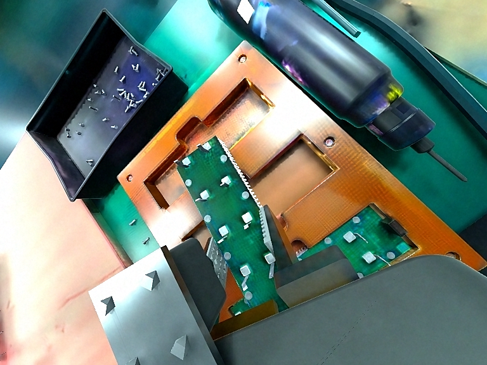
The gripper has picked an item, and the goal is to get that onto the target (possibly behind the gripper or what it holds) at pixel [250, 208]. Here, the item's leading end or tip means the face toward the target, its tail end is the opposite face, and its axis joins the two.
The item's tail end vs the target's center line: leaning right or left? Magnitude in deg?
0 degrees
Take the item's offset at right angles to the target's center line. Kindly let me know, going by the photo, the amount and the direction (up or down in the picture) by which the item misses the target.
Down, 19.0 mm
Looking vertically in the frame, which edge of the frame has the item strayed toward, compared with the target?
The bottom edge
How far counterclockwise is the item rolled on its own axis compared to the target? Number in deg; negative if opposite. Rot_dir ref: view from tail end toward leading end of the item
-9
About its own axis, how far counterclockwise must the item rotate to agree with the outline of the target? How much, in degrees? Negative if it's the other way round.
9
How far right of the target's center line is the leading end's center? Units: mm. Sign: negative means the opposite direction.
3.3
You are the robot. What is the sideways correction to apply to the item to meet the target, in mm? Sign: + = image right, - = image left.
-3.3 mm
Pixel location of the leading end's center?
(249, 233)
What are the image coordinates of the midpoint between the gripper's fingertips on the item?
(244, 232)
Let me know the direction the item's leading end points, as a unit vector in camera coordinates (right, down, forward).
[0.24, 0.04, 0.97]
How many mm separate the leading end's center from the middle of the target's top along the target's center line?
Hard to tell when looking along the axis: roughly 12 to 29 mm. A side view would settle it.
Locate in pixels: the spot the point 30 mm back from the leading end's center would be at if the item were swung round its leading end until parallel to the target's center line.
(240, 244)
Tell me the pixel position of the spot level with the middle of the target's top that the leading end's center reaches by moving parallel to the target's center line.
(253, 227)
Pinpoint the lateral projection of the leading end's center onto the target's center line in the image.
(245, 211)
